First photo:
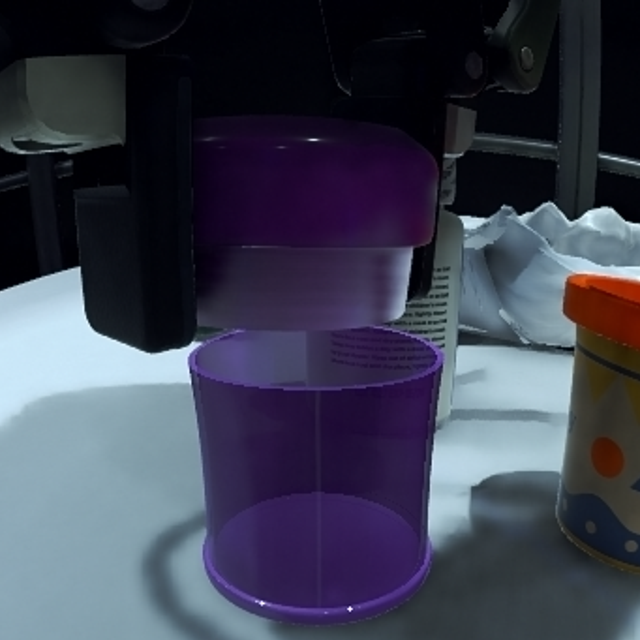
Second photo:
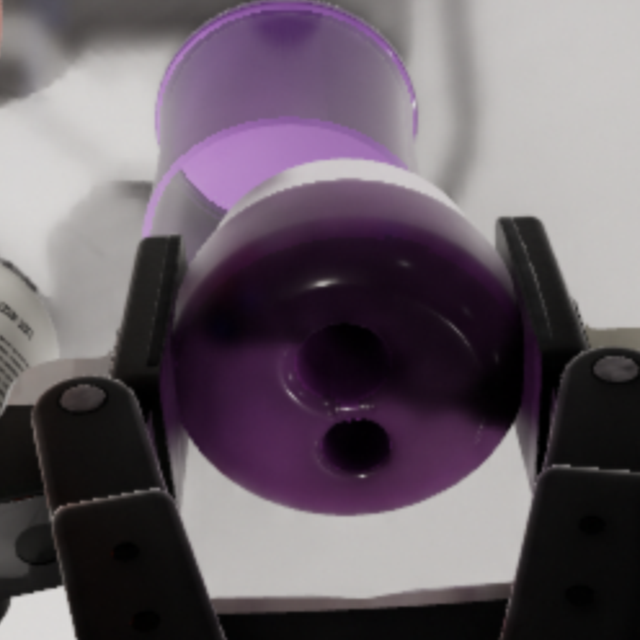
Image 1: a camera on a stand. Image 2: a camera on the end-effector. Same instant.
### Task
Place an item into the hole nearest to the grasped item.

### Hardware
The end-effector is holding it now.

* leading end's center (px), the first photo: (277, 298)
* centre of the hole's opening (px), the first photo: (315, 349)
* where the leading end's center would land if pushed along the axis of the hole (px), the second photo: (340, 246)

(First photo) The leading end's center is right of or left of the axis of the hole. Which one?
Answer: left

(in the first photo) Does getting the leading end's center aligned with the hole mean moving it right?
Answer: yes

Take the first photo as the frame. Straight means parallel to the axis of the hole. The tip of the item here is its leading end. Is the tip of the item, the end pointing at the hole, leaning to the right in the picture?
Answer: No

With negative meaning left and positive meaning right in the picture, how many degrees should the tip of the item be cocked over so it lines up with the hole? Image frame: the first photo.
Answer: 3°
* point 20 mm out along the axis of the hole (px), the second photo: (290, 327)
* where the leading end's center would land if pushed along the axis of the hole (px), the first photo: (280, 357)
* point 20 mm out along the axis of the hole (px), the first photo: (314, 235)

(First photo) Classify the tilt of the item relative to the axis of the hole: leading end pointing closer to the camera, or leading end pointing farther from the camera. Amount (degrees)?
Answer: farther, 2°

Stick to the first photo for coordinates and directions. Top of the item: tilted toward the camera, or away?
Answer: Toward
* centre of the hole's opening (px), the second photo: (288, 247)
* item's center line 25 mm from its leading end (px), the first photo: (282, 144)
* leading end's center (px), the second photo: (344, 285)
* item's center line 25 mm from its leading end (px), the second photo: (349, 387)

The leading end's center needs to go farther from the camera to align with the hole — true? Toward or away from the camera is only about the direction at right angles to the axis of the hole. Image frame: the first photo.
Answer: yes

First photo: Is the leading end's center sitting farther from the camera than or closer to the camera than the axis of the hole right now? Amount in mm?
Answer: closer, 4.8 mm
